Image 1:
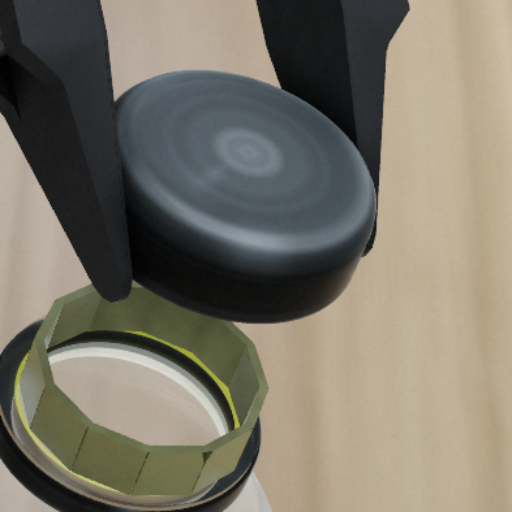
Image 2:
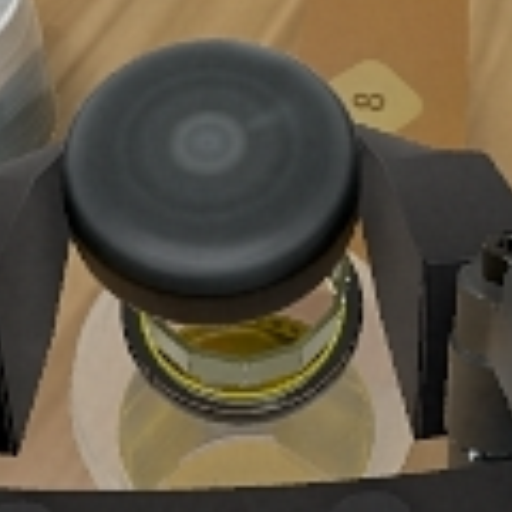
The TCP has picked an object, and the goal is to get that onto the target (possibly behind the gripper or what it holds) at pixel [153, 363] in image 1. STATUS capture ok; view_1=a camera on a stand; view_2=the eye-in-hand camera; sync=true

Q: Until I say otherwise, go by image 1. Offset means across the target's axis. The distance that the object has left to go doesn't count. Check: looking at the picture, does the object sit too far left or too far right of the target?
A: Too far right
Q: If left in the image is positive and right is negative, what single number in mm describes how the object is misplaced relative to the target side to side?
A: -1.1 mm
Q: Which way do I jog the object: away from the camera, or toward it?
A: toward
